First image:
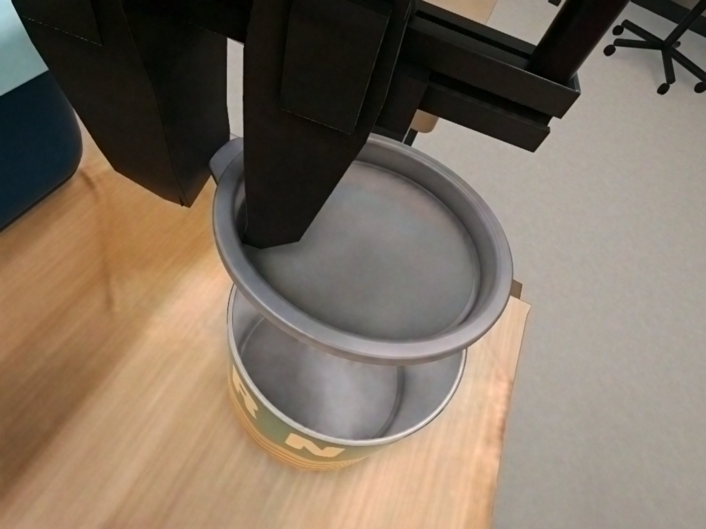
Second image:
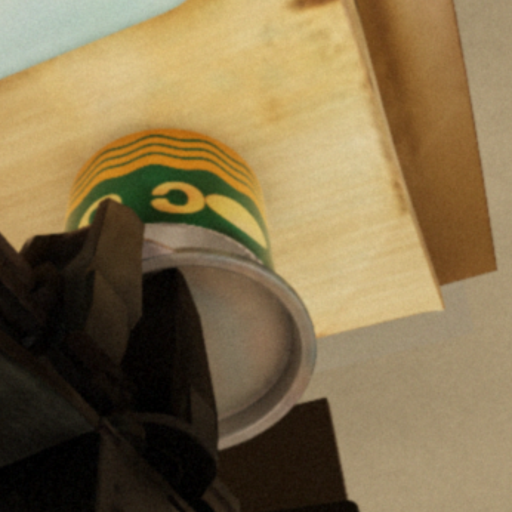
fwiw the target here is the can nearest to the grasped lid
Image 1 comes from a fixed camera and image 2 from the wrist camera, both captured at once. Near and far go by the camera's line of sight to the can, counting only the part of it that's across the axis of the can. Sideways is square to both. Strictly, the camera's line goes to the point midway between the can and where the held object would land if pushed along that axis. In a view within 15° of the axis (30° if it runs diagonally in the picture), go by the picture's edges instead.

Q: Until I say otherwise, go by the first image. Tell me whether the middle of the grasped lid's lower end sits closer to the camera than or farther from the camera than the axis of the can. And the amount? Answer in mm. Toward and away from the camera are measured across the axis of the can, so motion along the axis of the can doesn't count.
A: Farther, 6.6 mm
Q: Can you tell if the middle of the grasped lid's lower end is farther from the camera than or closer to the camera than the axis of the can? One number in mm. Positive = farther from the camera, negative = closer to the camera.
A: 6.6
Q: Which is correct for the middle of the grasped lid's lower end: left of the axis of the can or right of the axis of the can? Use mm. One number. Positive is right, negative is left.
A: -6.2
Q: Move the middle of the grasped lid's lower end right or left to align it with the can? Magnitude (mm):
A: Right, 6.2 mm
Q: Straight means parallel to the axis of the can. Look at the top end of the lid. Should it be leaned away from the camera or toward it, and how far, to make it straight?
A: Toward the camera, 6 degrees
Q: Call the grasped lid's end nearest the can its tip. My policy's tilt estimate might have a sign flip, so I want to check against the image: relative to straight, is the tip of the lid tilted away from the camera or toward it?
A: The tip is tilted toward the camera.
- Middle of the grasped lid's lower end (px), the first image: (362, 243)
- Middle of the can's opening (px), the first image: (354, 313)
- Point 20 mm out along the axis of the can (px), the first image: (376, 275)
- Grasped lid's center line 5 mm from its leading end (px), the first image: (368, 229)
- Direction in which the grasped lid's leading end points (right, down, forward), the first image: [-0.26, 0.61, 0.75]
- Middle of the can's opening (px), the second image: (164, 314)
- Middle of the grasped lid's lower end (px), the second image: (179, 341)
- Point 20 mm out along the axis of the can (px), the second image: (164, 365)
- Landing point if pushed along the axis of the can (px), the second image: (179, 292)
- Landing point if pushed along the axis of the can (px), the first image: (343, 284)
